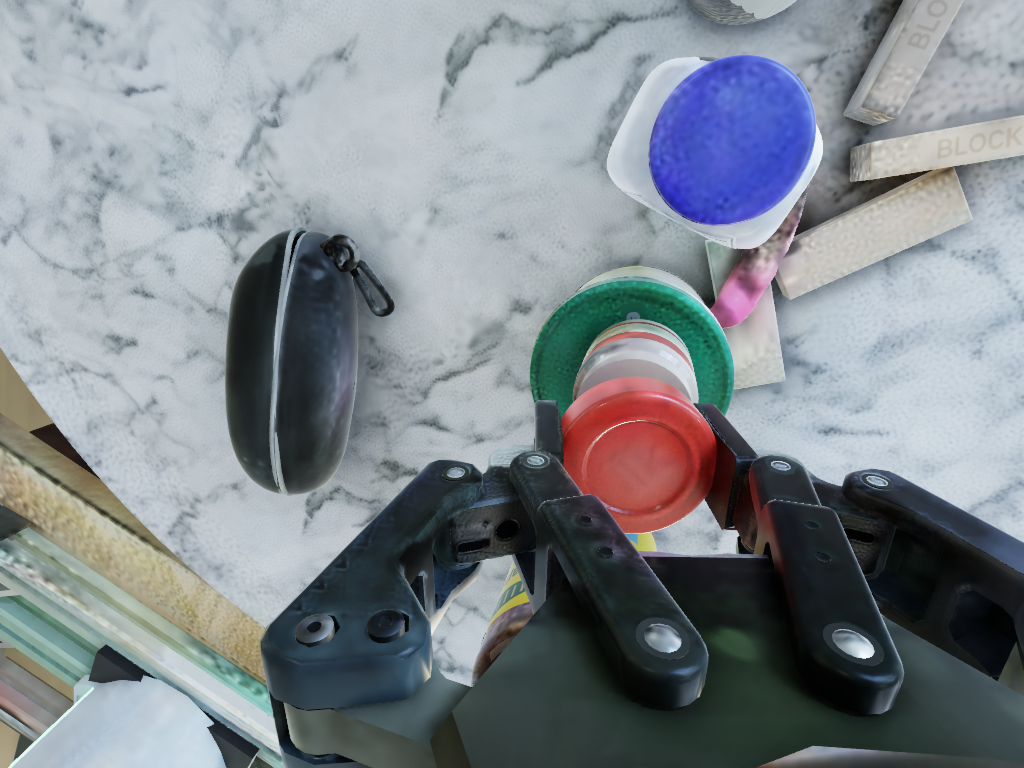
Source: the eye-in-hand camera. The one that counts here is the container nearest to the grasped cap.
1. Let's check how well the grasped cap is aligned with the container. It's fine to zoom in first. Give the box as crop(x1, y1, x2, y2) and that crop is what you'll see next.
crop(490, 280, 770, 560)
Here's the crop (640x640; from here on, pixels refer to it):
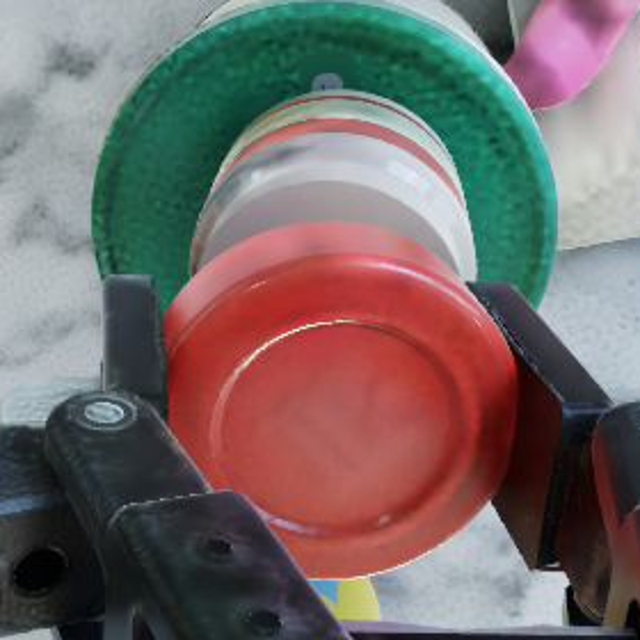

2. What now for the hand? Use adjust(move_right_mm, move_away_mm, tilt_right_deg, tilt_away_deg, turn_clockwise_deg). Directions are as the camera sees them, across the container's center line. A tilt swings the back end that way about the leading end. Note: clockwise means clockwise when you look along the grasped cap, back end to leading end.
adjust(0.1, 0.3, -12, -2, 0)

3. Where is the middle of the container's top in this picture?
(325, 308)

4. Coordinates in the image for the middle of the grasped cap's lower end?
(317, 379)

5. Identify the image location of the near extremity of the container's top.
(338, 179)

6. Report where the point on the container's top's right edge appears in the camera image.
(466, 323)

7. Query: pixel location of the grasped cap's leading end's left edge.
(147, 374)

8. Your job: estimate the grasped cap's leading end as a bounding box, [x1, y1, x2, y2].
[148, 220, 490, 522]

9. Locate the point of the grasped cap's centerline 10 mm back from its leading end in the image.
(331, 417)

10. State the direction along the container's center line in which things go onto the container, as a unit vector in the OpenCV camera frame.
[0.24, -0.31, 0.92]

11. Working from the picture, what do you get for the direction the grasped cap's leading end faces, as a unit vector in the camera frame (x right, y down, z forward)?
[0.03, -0.35, 0.93]

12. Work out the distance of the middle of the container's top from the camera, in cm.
18.6 cm

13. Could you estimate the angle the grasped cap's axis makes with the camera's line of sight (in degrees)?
29

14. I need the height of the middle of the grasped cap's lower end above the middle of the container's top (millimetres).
25.8

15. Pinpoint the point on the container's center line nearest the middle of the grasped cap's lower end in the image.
(318, 381)

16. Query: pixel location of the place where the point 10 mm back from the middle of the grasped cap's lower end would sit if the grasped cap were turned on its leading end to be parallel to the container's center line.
(313, 413)

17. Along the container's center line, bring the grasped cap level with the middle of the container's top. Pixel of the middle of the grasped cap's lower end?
(324, 306)
